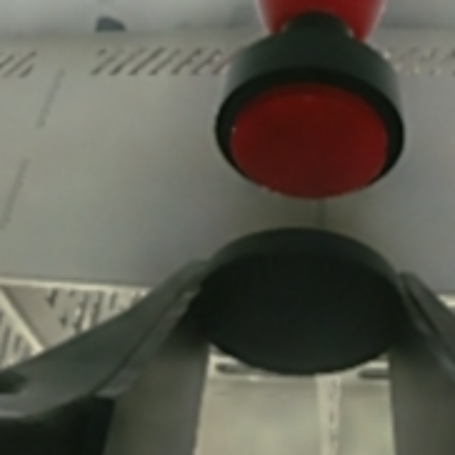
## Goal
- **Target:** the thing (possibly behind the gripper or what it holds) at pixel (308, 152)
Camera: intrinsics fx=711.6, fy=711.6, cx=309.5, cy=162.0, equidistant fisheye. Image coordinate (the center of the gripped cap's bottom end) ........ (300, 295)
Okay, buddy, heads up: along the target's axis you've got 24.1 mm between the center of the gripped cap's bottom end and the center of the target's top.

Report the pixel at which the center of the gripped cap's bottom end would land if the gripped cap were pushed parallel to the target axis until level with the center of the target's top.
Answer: (307, 198)
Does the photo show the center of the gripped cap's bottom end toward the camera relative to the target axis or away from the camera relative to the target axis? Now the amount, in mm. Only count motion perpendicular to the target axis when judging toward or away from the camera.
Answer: 14.6 mm away
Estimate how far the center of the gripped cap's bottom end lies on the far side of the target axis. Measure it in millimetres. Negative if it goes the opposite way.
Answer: 14.6
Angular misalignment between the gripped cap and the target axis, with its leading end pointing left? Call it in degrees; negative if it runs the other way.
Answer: 0
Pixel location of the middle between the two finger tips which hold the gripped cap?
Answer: (303, 242)
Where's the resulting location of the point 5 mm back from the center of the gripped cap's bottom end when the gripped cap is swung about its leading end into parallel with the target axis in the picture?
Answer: (299, 318)
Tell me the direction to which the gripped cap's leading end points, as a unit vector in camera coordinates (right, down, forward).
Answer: [0.04, -0.67, 0.75]
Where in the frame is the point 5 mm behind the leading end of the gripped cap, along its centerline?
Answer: (299, 316)
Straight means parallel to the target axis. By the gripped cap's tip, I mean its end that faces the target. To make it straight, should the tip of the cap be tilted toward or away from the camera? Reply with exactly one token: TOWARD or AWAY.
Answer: TOWARD
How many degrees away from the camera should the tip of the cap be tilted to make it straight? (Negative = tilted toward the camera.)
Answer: -7°
